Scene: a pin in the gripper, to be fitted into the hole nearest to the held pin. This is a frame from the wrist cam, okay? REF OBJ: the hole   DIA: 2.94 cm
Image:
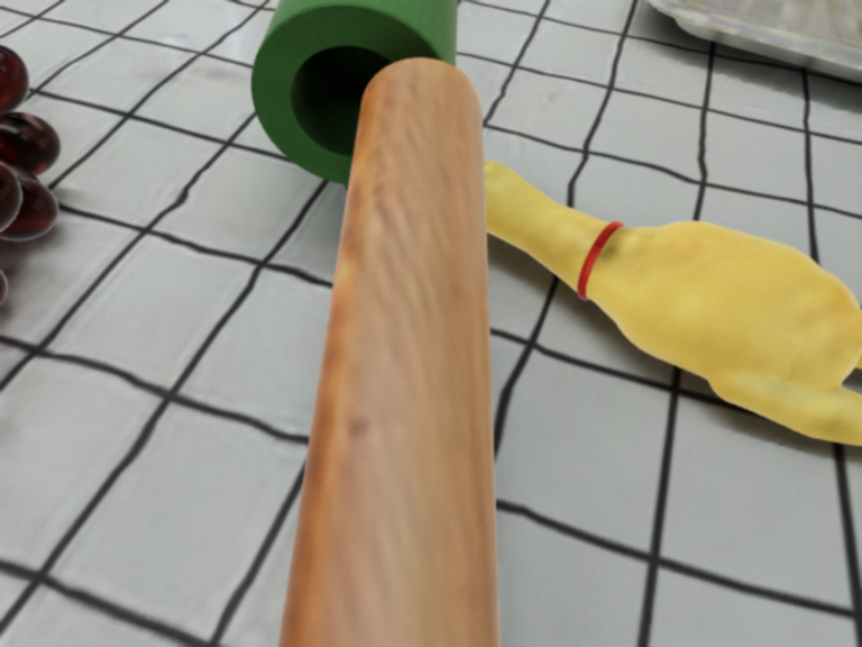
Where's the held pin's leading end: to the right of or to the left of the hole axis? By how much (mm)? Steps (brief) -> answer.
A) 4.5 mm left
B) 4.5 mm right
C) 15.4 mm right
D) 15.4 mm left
Leading end at (421, 111), hole at (353, 105)
Gap along the axis ≈ 14.0 mm
Pushed straight in, it lands at (424, 77)
Its miss has a component of 66.7 px right
Scale that way ≈ 4.32 px/mm
Offset = 66.7 / 4.32 = 15.4 mm
Answer: C

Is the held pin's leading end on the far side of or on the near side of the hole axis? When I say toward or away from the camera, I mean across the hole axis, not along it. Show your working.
Leading end at (421, 111), hole at (353, 105)
Gap along the axis ≈ 14.0 mm
Pushed straight in, it lands at (424, 77)
Its miss has a component of 40.7 px to the near side
Scale that way ≈ 3.88 px/mm
Offset = 40.7 / 3.88 = 10.5 mm
Answer: Near side

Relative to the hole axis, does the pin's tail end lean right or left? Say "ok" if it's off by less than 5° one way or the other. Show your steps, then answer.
Leading end at (421, 111)
50 mm back along its center line: (411, 281)
If it were straight, that would be at (406, 274)
The difference has a component of 6.1 px right
At about 5.93 px/mm, that's 6.1 / 5.93 = 1.0 mm
Its tail end leans asin(1.0 / 50) = 1° that way, so its leading end points left
Answer: ok

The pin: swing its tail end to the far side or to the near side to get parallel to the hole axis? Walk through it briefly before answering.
If it were straight, the pin would be seen about 32° from end-on
It's seen about 33° from end-on
Its tail end leans 33 - 32 = 1° to the far side, so its leading end points to the near side
Answer: Near side

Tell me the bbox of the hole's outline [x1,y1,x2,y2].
[290, 45, 414, 157]

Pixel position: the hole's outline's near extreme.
(359, 47)

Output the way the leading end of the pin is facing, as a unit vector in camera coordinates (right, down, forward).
[0.03, -0.77, 0.64]

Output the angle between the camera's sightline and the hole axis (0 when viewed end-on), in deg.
32
